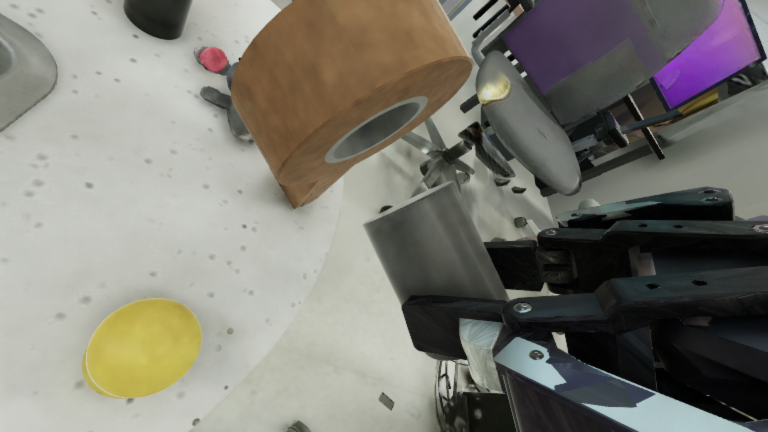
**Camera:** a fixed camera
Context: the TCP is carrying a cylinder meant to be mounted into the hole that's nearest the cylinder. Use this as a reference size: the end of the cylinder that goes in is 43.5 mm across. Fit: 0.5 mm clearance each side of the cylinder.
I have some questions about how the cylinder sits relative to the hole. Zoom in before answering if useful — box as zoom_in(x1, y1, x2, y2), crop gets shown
zoom_in(270, 20, 560, 310)
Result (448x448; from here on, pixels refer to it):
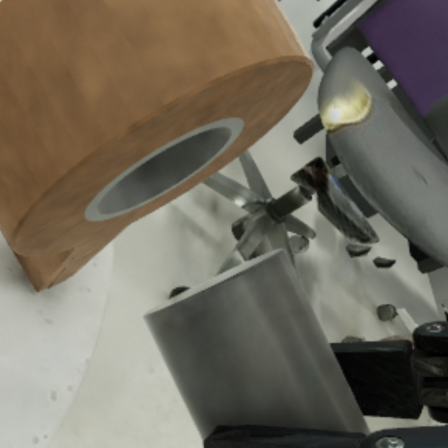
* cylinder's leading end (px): (211, 281)
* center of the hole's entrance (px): (164, 173)
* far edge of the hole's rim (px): (171, 187)
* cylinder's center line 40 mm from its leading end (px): (272, 408)
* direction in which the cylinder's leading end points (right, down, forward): [-0.44, -0.90, -0.06]
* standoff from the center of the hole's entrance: 33.6 mm
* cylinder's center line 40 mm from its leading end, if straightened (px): (283, 405)
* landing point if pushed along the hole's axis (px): (150, 176)
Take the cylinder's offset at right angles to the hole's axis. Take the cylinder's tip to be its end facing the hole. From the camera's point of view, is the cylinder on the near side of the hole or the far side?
The near side.
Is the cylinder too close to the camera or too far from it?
Too close
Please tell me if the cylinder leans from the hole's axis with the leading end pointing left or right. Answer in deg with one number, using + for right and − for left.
5
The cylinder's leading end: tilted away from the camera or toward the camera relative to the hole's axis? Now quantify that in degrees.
toward, 2°
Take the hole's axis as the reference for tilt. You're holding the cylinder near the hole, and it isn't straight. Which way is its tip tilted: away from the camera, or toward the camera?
toward
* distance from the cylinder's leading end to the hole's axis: 7.3 mm
